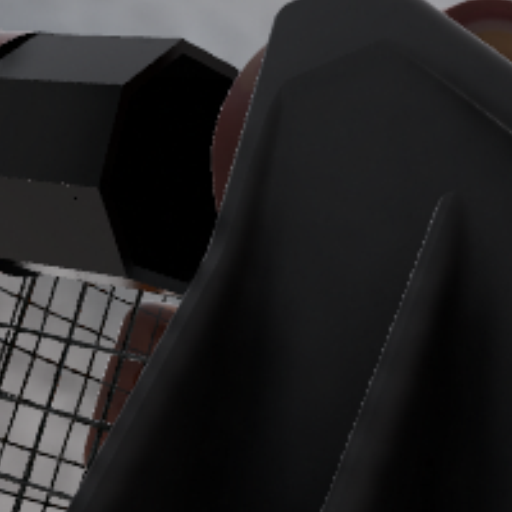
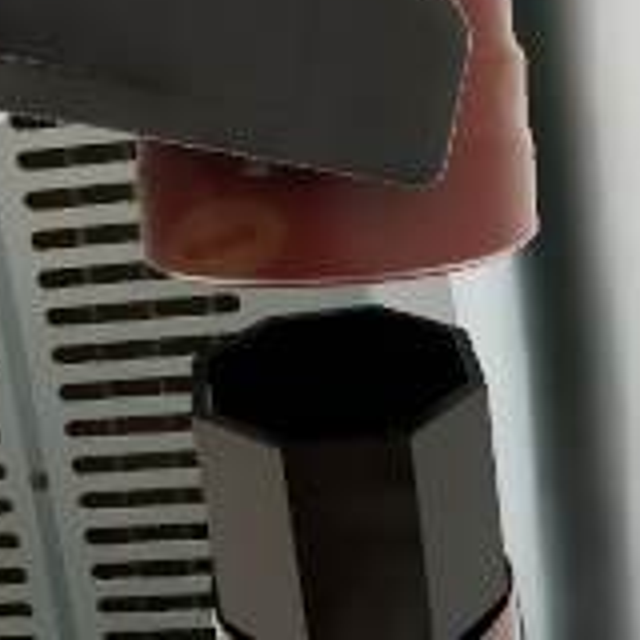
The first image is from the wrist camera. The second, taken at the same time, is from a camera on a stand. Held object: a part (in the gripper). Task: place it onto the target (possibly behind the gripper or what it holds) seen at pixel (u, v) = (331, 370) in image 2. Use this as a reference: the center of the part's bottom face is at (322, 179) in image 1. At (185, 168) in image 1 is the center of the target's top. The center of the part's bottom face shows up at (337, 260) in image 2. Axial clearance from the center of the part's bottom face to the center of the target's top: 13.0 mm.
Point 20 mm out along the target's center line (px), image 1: (349, 184)
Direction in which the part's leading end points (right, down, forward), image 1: [-0.64, 0.12, 0.76]
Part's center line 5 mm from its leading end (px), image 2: (332, 199)
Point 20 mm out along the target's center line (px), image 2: (304, 158)
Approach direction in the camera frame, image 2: [0.16, 0.95, 0.26]
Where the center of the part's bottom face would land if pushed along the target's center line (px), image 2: (355, 401)
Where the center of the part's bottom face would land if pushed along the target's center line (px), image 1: (220, 169)
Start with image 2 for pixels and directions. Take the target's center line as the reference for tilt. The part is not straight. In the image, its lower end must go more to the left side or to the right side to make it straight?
right
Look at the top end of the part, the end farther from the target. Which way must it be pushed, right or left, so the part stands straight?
Left
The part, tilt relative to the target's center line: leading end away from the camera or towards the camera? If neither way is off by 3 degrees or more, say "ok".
Towards
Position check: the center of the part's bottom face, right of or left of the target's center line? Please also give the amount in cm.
Right, 0.17 cm
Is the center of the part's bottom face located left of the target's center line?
No
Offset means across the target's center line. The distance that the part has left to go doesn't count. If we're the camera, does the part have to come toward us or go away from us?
away from us
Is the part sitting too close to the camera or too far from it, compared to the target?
Too close
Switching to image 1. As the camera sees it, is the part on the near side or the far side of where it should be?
the far side
